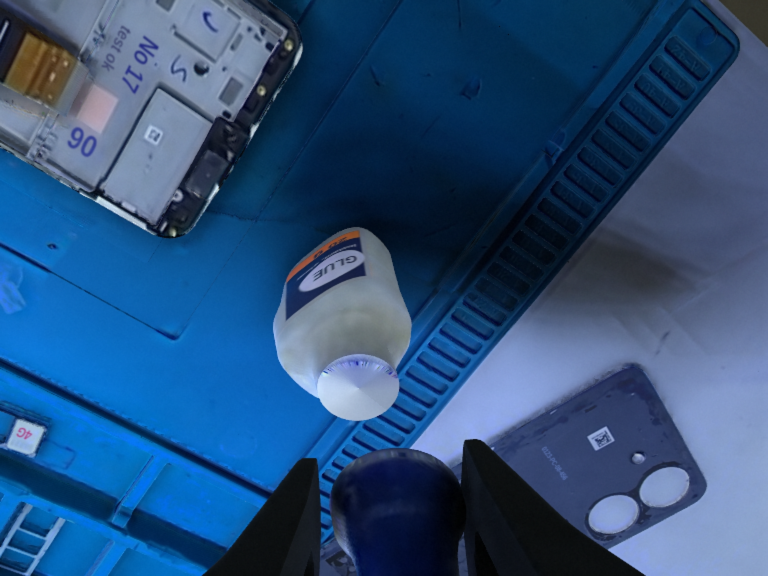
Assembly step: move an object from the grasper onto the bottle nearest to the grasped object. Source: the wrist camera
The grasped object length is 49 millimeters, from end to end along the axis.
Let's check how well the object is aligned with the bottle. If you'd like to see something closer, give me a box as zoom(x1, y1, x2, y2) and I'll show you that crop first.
zoom(240, 226, 590, 576)
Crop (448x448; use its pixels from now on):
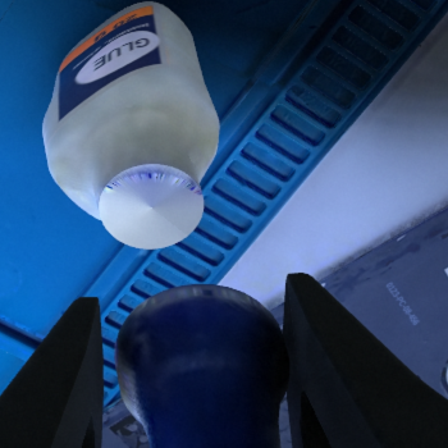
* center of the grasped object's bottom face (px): [199, 349]
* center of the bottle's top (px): [151, 208]
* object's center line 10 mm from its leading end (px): [207, 400]
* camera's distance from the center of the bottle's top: 14.3 cm
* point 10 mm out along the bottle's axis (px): [154, 241]
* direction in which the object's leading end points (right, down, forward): [-0.08, -0.33, 0.94]
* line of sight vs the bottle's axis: 31 degrees
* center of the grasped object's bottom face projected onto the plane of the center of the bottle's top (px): [179, 219]

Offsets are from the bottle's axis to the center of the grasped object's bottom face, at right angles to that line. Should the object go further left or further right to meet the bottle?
left

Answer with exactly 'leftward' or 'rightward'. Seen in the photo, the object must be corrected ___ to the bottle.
leftward

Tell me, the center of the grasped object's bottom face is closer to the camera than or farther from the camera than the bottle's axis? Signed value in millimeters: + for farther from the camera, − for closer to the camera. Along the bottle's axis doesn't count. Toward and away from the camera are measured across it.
3

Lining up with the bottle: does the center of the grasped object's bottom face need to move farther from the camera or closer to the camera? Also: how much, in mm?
3 mm closer

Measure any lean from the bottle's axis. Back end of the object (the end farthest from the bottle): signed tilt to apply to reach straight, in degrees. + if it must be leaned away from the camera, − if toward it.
3°

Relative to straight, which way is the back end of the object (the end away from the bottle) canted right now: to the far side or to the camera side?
Camera side
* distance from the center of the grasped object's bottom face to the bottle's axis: 5 mm
